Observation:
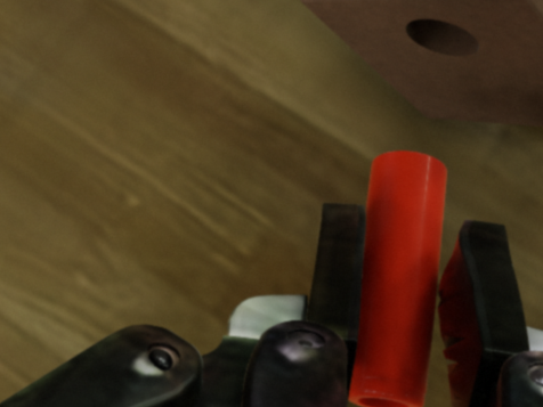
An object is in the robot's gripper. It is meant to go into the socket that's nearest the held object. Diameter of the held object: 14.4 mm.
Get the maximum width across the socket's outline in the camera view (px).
76 px
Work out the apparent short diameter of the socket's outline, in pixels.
31 px
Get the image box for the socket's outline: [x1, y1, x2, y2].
[406, 19, 479, 56]
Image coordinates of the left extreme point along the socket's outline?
x=405, y=27
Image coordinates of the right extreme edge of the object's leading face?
x=446, y=173
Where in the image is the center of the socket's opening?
x=442, y=38
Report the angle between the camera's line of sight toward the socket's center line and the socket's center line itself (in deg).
65°
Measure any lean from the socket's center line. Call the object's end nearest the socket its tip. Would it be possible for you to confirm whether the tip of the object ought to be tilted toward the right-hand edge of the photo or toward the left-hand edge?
It ought to be tilted toward the right-hand edge.
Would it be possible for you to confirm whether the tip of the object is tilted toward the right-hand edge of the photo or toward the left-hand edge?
It is tilted toward the left-hand edge.
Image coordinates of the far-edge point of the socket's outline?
x=437, y=52
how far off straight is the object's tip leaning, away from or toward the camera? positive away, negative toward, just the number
+10°
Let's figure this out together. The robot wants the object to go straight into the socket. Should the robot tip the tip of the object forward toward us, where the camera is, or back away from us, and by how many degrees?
Forward toward us, 10 degrees.
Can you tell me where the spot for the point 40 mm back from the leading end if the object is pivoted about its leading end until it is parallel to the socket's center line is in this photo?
x=344, y=370
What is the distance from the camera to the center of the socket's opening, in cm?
18.5 cm
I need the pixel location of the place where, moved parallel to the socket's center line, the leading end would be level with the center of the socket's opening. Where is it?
x=449, y=40
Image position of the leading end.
x=409, y=167
